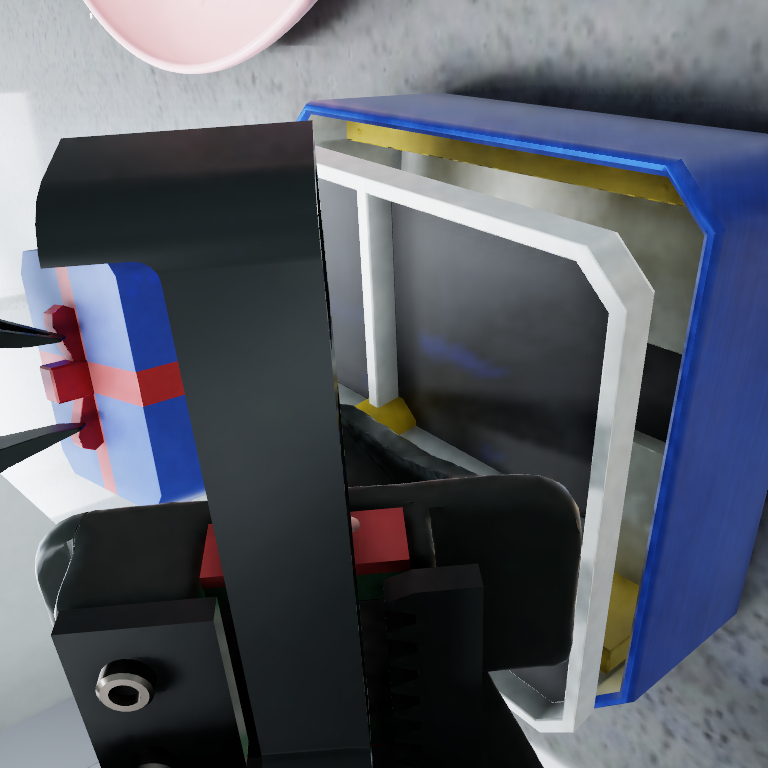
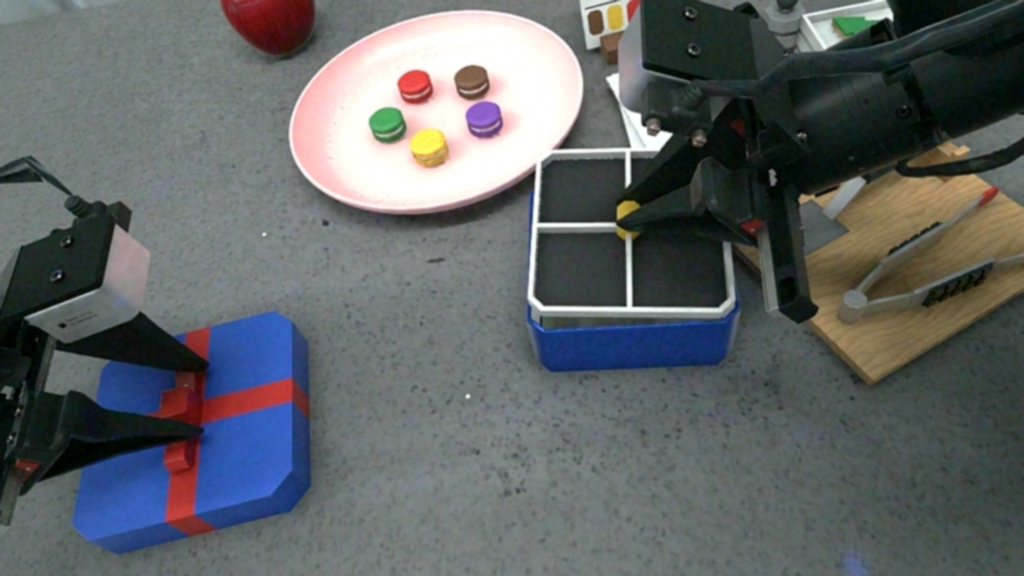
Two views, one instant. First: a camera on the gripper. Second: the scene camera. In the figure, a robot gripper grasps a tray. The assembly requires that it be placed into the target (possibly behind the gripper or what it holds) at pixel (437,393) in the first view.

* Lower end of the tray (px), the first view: [404, 413]
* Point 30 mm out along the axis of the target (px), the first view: [334, 431]
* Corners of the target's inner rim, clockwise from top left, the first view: [286, 107], [716, 181], [614, 727], [295, 501]
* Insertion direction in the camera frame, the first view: [0.75, -0.26, 0.61]
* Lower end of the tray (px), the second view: [628, 232]
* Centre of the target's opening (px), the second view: [625, 244]
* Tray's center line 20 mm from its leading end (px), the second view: [629, 213]
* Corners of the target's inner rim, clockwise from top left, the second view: [532, 184], [710, 169], [739, 319], [529, 330]
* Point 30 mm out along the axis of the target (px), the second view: [624, 211]
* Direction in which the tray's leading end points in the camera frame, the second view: [0.12, 0.47, 0.88]
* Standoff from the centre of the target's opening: 11.8 mm
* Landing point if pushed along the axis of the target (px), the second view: [628, 245]
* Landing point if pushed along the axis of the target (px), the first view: [442, 398]
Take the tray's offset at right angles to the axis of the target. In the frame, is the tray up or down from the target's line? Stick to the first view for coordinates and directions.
It's down from the line in the frame.
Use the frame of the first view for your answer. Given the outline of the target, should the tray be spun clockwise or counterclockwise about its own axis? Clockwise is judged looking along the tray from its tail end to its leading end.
Counterclockwise
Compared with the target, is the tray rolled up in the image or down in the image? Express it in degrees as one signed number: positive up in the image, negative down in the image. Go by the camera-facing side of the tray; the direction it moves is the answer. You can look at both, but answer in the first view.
-3
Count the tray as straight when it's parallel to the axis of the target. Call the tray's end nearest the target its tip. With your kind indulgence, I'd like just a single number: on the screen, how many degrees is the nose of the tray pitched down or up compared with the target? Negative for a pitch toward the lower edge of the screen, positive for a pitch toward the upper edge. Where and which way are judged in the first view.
+8°
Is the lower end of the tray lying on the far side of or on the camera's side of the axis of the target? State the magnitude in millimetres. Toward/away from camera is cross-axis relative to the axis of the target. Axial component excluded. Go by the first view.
Camera's side, 1.0 mm
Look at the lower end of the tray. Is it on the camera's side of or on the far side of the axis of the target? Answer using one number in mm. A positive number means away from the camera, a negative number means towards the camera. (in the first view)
-1.0
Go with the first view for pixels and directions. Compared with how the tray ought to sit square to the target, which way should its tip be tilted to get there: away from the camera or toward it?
Away from the camera
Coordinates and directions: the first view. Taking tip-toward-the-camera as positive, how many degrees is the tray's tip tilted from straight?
3 degrees
